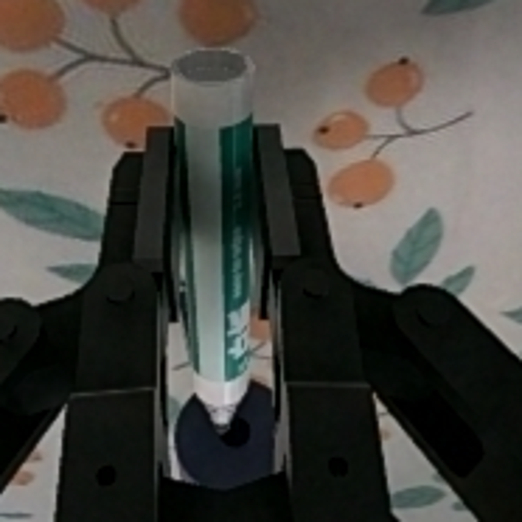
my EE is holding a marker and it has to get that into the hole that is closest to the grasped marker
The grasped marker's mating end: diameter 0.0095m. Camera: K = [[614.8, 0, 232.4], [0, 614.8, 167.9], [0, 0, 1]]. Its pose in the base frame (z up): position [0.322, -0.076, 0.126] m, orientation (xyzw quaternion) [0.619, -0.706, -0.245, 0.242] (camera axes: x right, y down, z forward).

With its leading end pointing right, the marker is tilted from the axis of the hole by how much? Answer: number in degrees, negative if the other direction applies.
-1
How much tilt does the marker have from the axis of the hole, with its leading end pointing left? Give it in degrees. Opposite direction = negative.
+1
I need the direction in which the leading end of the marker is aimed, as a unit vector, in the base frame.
[-0.99, 0.11, 0.07]
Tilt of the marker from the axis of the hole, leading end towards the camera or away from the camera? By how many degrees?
4° towards
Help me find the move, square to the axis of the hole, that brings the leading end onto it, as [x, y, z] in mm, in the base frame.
[-0.4, -4.1, 0.3]
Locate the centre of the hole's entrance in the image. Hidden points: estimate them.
[235, 431]
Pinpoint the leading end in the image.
[222, 430]
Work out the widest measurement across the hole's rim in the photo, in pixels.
32
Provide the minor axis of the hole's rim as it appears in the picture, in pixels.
31
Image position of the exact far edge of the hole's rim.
[234, 416]
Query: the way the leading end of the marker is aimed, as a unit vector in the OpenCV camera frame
[0.01, 0.80, 0.59]
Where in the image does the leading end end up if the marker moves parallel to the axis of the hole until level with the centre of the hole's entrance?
[222, 431]
